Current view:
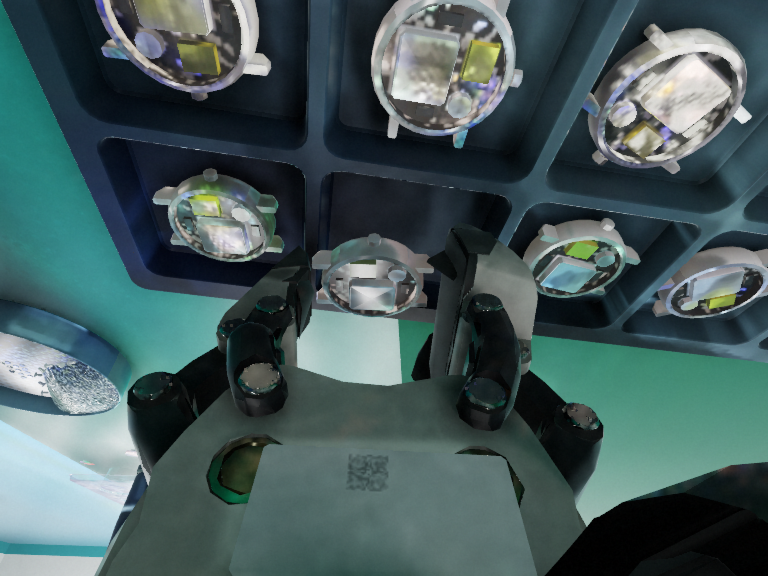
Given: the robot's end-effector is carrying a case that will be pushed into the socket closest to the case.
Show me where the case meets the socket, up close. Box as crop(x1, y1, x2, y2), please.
crop(190, 30, 580, 420)
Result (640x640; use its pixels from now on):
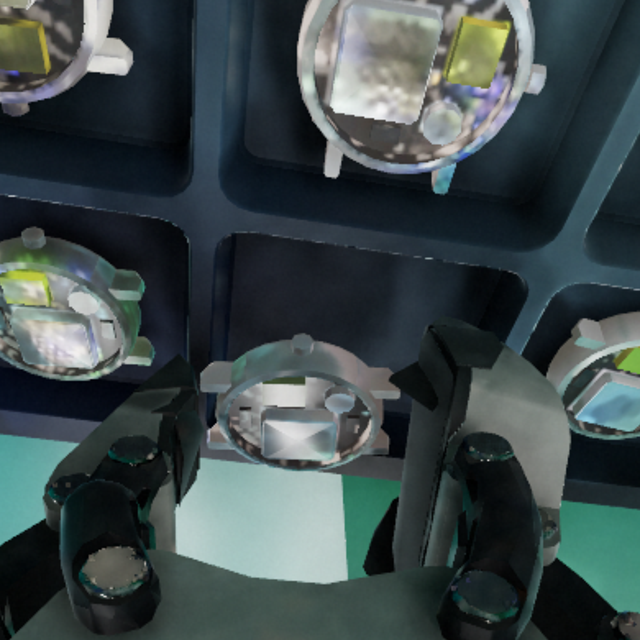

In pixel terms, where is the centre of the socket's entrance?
[349, 365]

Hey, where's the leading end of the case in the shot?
[300, 392]

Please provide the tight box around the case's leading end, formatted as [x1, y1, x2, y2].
[221, 335, 379, 440]

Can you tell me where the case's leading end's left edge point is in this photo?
[221, 390]

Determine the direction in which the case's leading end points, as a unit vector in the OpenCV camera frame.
[0.01, -0.78, 0.63]

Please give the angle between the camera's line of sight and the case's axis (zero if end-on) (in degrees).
49 degrees

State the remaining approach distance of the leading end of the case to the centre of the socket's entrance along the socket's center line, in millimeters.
2.6 mm

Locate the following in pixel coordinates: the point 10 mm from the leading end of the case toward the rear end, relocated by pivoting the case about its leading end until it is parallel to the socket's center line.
[298, 426]

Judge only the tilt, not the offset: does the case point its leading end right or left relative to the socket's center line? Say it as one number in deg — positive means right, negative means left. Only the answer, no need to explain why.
-1

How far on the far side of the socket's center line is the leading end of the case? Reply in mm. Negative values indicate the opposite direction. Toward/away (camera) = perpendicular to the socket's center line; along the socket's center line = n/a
6.8

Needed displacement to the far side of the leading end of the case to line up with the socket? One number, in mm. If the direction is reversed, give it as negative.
-6.8

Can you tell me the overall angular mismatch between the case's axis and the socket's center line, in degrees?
1 degree
